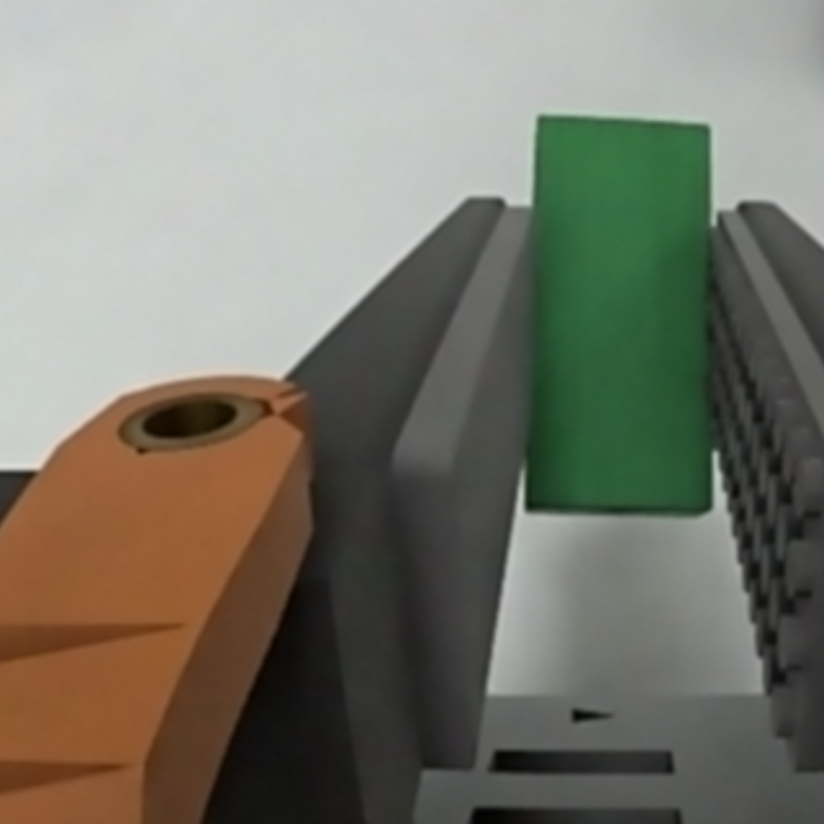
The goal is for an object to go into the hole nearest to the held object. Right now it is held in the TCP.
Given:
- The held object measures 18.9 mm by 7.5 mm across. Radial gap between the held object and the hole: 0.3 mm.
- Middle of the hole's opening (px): (581, 762)
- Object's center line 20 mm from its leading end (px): (618, 323)
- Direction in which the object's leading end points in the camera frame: [-0.01, 1.00, -0.10]
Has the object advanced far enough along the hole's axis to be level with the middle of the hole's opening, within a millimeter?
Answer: No
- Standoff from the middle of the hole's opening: 27 mm
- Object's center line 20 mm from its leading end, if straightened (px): (615, 317)
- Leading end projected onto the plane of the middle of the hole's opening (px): (617, 762)
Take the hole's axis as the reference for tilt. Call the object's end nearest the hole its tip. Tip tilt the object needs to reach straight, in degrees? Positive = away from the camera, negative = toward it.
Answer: +11.1°
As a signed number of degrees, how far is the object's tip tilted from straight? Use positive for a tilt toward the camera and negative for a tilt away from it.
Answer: +11.1°
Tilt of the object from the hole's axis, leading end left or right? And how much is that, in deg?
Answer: 1.0° left
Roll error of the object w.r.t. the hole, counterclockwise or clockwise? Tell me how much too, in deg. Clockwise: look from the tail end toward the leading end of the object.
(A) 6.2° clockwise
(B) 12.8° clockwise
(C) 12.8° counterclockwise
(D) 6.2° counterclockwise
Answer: D
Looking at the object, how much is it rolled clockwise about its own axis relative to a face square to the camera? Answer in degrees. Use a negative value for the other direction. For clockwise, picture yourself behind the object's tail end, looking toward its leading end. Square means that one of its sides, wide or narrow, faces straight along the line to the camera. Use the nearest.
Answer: -6.0
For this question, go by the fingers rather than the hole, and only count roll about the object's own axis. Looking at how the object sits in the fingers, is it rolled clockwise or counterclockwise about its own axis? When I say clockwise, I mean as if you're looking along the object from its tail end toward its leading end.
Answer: Counterclockwise
